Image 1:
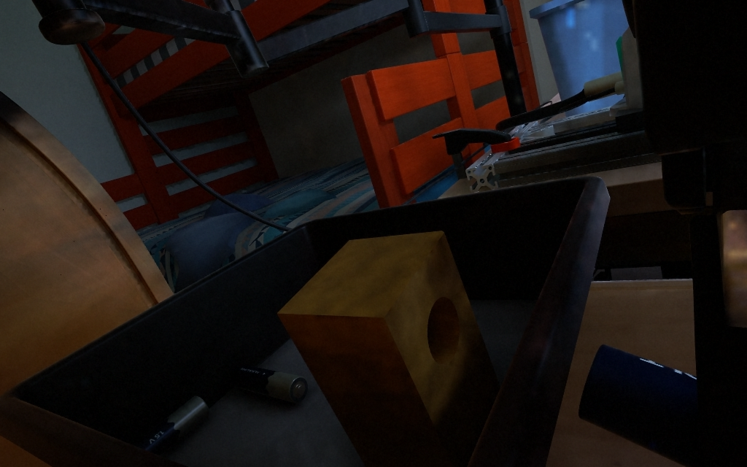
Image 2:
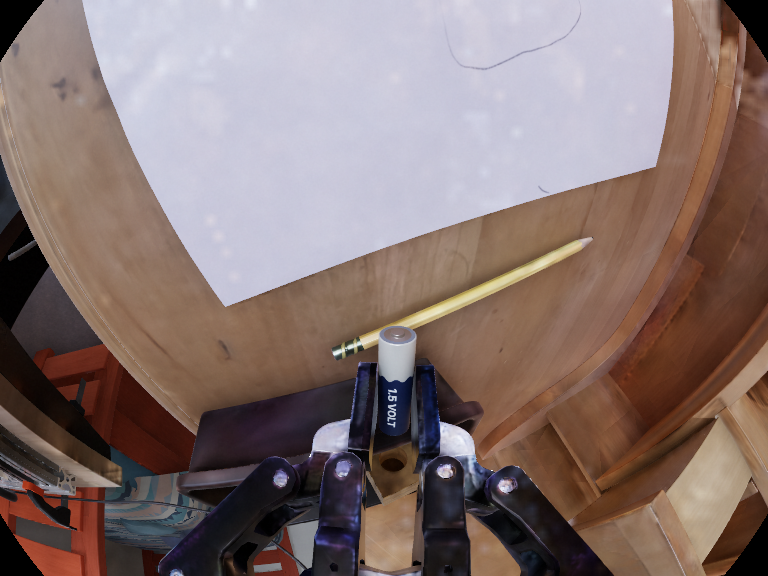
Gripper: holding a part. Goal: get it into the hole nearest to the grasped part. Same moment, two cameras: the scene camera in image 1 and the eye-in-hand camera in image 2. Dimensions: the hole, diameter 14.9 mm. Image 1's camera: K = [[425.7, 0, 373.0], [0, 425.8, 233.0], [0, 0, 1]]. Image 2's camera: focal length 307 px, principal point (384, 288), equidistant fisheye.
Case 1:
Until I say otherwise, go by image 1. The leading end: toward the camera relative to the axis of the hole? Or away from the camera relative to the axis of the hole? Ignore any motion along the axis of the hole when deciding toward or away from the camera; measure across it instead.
Away
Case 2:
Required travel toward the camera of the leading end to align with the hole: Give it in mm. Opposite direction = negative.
3
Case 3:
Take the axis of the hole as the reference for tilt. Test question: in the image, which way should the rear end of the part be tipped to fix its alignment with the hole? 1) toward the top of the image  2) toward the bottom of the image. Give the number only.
1
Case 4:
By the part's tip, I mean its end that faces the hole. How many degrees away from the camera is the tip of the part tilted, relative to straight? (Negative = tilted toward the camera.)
-5.2°
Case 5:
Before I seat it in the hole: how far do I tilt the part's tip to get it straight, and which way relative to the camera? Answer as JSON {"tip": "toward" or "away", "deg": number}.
{"tip": "away", "deg": 5.2}
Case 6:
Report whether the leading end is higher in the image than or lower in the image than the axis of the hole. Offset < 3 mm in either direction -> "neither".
Lower
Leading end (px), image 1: (590, 380)
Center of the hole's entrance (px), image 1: (444, 330)
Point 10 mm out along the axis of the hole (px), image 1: (487, 333)
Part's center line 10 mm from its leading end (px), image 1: (653, 405)
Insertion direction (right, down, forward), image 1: [-0.79, 0.09, 0.60]
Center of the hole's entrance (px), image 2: (393, 458)
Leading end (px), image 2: (393, 425)
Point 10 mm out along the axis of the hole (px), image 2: (393, 453)
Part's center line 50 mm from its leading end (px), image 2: (397, 332)
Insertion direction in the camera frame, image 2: [0.00, 0.76, 0.66]
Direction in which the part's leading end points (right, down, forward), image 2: [-0.01, 0.92, 0.38]
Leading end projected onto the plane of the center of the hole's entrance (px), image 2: (392, 445)
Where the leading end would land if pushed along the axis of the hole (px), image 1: (448, 364)
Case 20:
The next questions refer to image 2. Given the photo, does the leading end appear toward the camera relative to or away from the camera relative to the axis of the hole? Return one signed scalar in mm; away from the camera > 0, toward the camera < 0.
8
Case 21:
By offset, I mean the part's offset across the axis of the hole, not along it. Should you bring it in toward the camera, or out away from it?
In toward the camera
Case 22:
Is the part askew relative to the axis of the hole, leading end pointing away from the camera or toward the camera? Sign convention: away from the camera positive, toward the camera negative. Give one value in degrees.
-18.6
